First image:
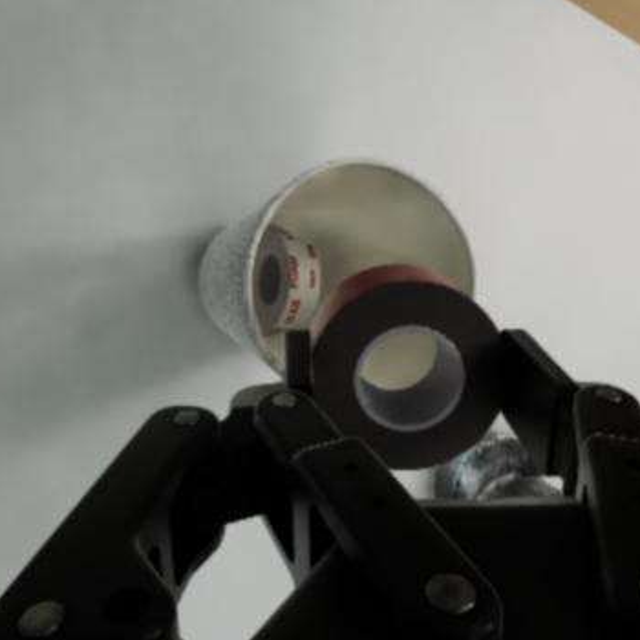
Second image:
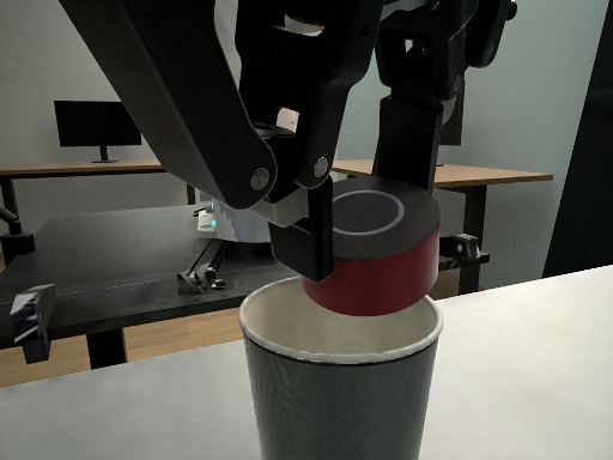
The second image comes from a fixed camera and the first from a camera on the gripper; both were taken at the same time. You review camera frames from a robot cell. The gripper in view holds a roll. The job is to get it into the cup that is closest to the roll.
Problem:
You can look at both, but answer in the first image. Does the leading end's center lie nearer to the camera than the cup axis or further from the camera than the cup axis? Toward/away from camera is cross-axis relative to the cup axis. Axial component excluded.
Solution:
nearer

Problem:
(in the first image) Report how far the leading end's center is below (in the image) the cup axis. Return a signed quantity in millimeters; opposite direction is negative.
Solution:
19.3

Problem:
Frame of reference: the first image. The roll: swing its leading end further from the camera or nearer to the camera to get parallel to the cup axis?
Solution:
nearer

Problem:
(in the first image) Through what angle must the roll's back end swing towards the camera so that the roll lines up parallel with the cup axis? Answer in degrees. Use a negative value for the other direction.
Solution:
-18

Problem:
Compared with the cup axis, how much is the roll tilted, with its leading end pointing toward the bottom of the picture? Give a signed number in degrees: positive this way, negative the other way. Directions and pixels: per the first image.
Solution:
-13

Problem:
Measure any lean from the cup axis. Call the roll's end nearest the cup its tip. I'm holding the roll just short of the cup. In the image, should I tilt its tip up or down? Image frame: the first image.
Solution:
Down
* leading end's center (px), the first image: (394,350)
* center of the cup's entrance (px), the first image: (369,285)
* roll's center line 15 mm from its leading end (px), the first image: (403,366)
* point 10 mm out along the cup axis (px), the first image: (383,286)
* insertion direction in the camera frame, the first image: [-0.36, -0.01, 0.93]
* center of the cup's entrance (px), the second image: (339,307)
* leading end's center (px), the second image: (367,266)
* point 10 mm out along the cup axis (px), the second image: (339,285)
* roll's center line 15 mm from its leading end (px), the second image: (364,235)
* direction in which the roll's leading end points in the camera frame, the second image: [0.15, 0.81, 0.56]
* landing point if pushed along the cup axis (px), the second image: (366,324)
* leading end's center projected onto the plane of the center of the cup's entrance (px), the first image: (359,342)
